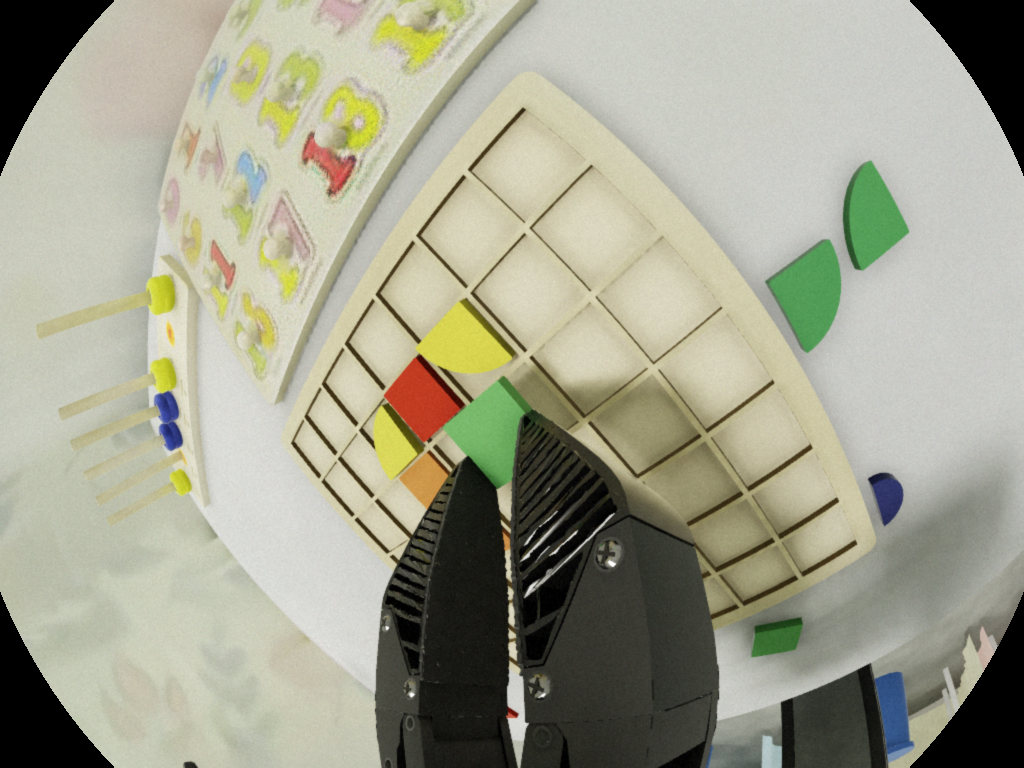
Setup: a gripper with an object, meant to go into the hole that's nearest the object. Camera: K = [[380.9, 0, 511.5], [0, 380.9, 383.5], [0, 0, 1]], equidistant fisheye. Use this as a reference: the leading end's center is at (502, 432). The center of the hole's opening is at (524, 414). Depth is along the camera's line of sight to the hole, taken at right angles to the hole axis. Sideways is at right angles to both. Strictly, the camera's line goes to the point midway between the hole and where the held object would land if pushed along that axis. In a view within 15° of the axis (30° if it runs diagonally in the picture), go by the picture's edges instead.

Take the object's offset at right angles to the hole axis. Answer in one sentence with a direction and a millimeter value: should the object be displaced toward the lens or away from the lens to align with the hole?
It should be displaced 2 mm away from the lens.

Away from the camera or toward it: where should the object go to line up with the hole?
Away from it

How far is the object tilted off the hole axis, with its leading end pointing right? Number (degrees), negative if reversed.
0

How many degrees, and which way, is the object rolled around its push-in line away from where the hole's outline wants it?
2° clockwise.

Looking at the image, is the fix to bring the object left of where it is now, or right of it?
The fix is to bring it right.

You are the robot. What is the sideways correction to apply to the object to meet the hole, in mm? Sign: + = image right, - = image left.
+2 mm

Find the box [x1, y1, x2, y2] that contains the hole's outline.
[474, 361, 579, 462]

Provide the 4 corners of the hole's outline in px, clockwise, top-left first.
(474, 407), (524, 361), (579, 422), (524, 462)

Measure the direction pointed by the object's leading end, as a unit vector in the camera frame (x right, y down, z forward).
[0.34, -0.33, 0.88]

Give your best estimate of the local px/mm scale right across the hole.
2.8

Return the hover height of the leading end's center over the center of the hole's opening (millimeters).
20 mm
